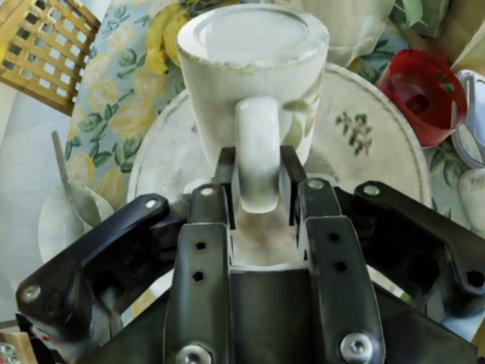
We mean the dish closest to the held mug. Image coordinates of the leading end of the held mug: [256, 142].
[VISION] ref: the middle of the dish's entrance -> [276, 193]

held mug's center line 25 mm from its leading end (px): [255, 120]
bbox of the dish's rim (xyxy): [132, 59, 427, 353]
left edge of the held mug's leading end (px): [205, 142]
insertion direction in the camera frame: [0.14, 0.29, 0.95]
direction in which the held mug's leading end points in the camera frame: [0.04, 0.60, 0.80]
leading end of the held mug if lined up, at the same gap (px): [272, 182]
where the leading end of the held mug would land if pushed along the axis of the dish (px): [263, 162]
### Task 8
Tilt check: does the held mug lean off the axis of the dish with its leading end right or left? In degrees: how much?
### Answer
6 deg left
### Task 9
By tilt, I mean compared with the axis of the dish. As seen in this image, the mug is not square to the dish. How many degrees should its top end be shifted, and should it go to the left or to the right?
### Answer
6 degrees, to the left
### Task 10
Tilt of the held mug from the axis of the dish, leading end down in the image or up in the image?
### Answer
down
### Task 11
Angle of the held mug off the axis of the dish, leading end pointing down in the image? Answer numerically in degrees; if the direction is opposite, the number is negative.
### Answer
+20
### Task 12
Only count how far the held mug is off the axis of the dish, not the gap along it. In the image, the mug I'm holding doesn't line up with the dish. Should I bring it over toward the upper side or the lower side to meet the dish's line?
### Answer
lower
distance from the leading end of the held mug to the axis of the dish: 34.1 mm
